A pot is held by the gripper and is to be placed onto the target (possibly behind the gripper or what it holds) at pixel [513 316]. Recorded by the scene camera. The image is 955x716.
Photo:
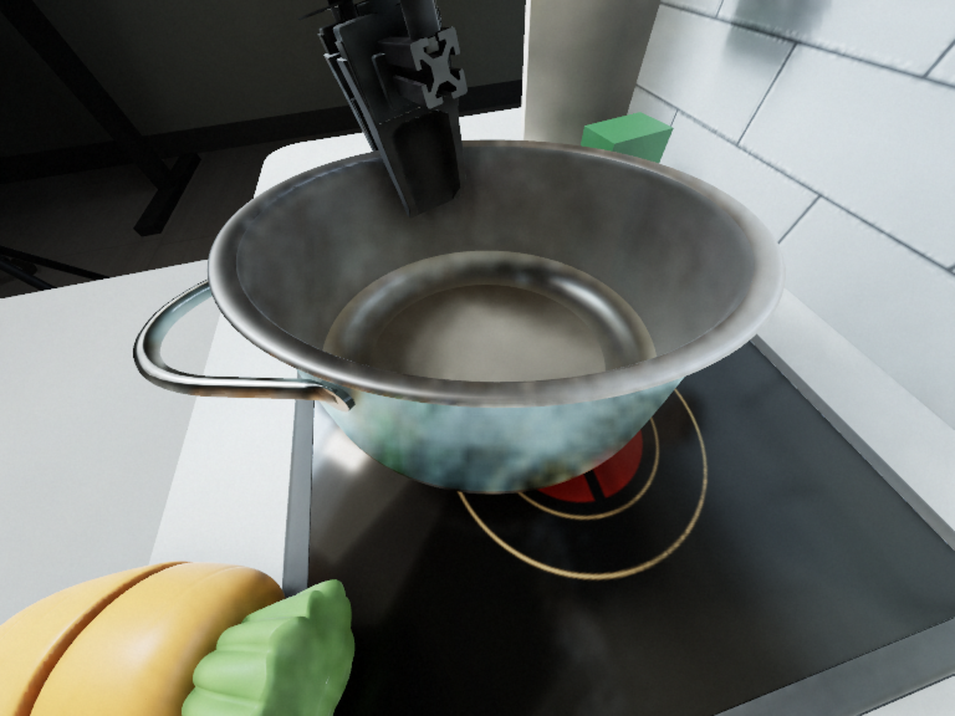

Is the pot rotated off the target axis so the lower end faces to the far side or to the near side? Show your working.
Lower end at [487, 350]
50 mm back along its center line: [489, 212]
If it were straight, that would be at [482, 228]
The difference has a component of 18.7 px to the far side
At about 2.36 px/mm, that's 18.7 / 2.36 = 7.9 mm
Its rear end leans asin(7.9 / 50) = 9° that way, so its lower end points to the near side
Answer: near side

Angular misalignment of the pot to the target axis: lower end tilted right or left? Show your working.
Lower end at [487, 350]
50 mm back along its center line: [489, 212]
If it were straight, that would be at [482, 228]
The difference has a component of 6.0 px right
At about 4.05 px/mm, that's 6.0 / 4.05 = 1.5 mm
Its rear end leans asin(1.5 / 50) = 2° that way, so its lower end points left
Answer: left

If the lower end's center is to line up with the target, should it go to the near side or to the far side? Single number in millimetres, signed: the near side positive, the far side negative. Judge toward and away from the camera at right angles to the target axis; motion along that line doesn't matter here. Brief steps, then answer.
Lower end at [487, 350], target at [513, 316]
Gap along the axis ≈ 15.6 mm
Pushed straight on, it lands at [487, 372]
Its miss has a component of 56.4 px to the near side
Scale that way ≈ 1.83 px/mm
Offset = 56.4 / 1.83 = 30.8 mm
Answer: -30.8
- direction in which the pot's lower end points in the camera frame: [0.01, 0.69, 0.73]
